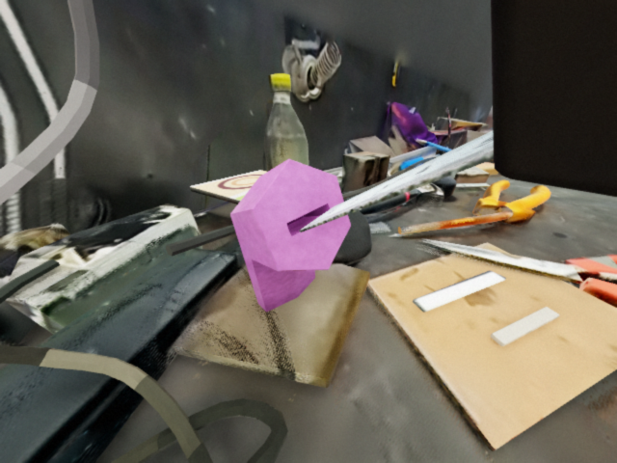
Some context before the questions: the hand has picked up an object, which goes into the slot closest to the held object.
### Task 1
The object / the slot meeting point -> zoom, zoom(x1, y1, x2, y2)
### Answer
zoom(240, 30, 570, 360)
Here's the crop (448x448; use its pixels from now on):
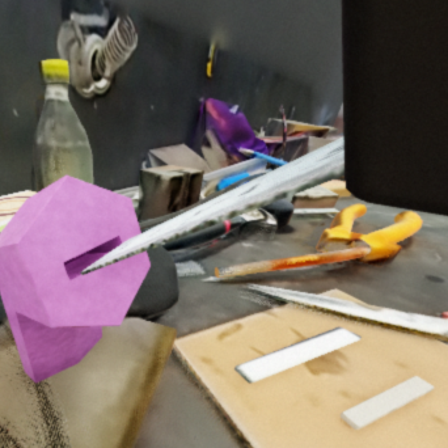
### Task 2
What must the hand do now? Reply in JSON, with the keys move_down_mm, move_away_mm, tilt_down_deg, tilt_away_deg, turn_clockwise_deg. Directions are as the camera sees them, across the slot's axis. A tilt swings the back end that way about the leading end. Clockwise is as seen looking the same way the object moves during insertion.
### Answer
{"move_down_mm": -0.3, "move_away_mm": 4.8, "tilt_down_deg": 12, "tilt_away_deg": 4, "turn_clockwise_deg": 6}
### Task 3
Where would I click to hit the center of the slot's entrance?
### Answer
(96, 256)
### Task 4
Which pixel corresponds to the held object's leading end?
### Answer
(105, 257)
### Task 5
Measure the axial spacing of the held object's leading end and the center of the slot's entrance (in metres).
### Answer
0.0109
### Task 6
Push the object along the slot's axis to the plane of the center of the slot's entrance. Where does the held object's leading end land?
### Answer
(84, 258)
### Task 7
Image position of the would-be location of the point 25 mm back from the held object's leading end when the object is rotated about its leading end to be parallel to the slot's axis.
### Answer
(179, 253)
